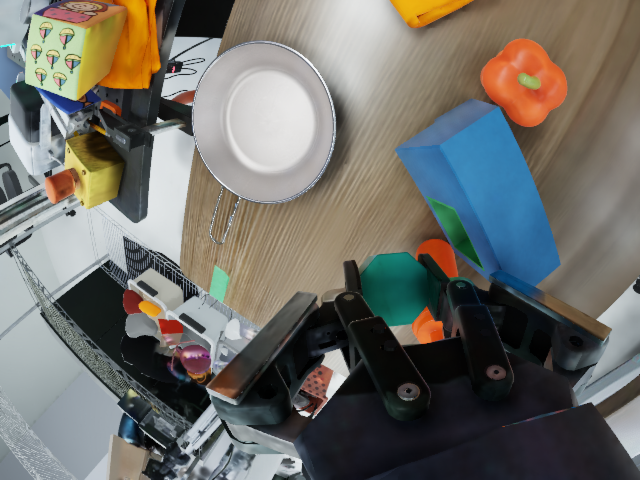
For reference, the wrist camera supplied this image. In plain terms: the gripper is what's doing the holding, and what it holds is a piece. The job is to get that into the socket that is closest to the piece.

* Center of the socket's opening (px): (454, 231)
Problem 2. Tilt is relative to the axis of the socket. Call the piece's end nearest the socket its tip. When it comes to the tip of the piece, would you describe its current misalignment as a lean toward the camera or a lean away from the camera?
Away
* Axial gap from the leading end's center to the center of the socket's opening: 32.8 mm
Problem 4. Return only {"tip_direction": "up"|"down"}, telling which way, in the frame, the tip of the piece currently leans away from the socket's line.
{"tip_direction": "up"}
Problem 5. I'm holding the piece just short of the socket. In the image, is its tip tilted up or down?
Up
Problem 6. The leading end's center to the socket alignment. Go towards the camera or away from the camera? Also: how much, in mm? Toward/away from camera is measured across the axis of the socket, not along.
Hard to tell from this view: somewhere between 3.0 mm towards and 9.0 mm away. I'd look again from closer, or from another side.
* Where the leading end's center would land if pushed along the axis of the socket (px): (455, 230)
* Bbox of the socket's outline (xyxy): [428, 198, 483, 268]
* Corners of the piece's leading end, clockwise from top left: (390, 252), (405, 249), (431, 273), (411, 271)
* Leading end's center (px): (409, 261)
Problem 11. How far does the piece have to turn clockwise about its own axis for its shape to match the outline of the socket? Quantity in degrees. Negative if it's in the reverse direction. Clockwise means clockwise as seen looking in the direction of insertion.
+16
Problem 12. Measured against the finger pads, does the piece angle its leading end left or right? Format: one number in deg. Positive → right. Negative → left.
+45
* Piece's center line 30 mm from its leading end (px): (375, 302)
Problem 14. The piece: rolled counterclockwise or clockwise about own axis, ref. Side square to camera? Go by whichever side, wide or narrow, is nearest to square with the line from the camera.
Clockwise
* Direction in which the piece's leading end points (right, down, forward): [0.65, -0.76, 0.03]
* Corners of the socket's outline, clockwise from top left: (428, 198), (454, 210), (483, 268), (454, 246)
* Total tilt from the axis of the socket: 19 degrees
